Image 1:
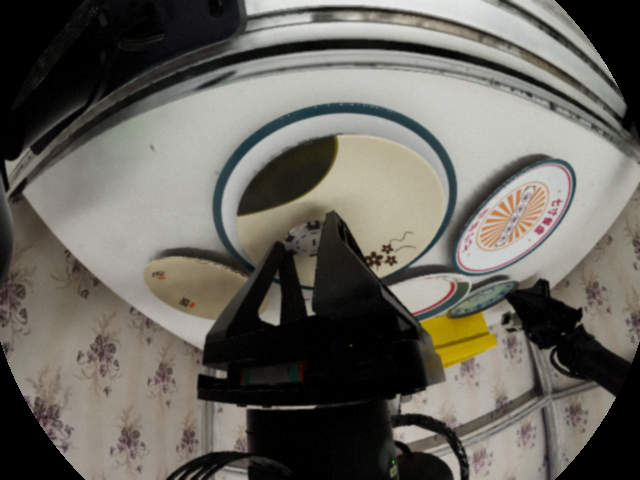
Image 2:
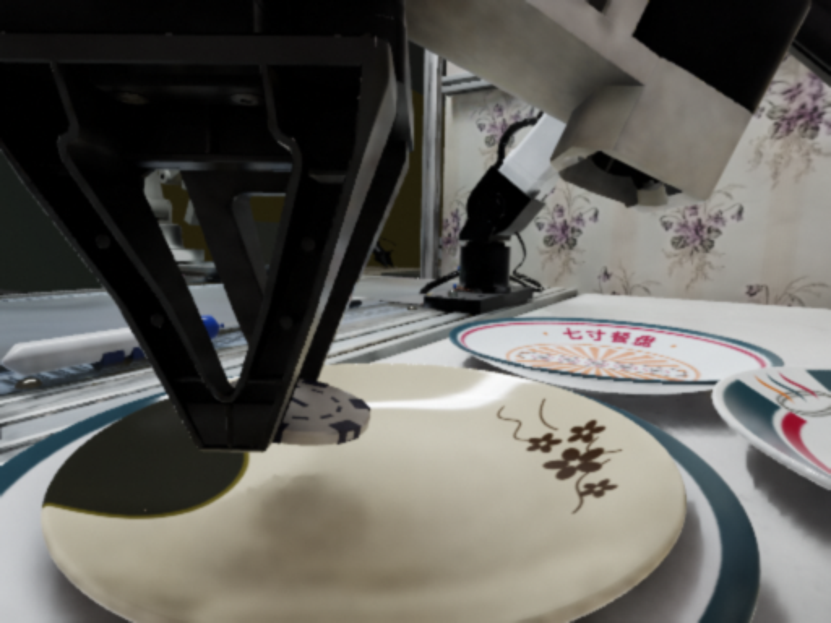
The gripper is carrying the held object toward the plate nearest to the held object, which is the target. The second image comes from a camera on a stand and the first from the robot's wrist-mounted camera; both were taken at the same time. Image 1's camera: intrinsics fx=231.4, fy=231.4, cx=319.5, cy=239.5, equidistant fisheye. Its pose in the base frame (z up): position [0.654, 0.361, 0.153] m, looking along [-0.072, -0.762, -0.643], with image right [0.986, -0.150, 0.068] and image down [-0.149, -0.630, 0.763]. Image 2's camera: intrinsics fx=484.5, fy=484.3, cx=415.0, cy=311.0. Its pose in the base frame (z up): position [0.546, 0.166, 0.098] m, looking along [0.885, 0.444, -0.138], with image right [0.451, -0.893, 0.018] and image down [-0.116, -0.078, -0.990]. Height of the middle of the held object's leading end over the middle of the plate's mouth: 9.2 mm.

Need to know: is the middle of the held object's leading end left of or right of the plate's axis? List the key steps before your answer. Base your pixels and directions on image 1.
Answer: Leading end at (313, 238), plate at (345, 235)
Gap along the axis ≈ 9.2 mm
Pushed straight in, it lands at (312, 228)
Its miss has a component of 31.7 px left
Scale that way ≈ 1.43 px/mm
Offset = 31.7 / 1.43 = 22.2 mm
Final answer: left

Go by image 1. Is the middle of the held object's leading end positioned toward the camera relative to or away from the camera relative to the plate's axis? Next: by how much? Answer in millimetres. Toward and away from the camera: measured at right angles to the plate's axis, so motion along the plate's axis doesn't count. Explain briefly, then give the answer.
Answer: Image 1: leading end at (313, 238), plate at (345, 235)
Image 2: leading end at (293, 412), plate at (378, 427)
Let g be the gap along the axis, d the offset away from image 1's camera, and s the offset to the right in image 1
s ≈ -22.2 mm
In image 1 it looks -1.7 mm out along the axis: 0.76 g + 0.65 d + 0.06 s = -1.7
In image 2 it looks 4.0 mm out along the axis: 0.93 g - 0.2 d + 0.31 s = 4.0
Solving: g = 9.3 mm, d = -11.4 mm
Final answer: toward, 11.4 mm

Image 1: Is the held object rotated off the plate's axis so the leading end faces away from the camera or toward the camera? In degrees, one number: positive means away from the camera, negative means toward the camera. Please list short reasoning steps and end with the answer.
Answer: If it were straight, the held object would be seen about 49° from end-on
It's seen about 58° from end-on
Its back end leans 58 - 49 = 9° away from the camera, so its leading end points toward the camera
Final answer: -9
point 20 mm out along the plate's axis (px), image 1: (349, 257)
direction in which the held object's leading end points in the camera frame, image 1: [-0.18, -0.84, 0.51]
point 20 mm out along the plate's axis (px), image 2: (379, 360)
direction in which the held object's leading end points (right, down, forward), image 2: [-0.20, 0.97, 0.13]
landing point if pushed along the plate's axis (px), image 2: (294, 446)
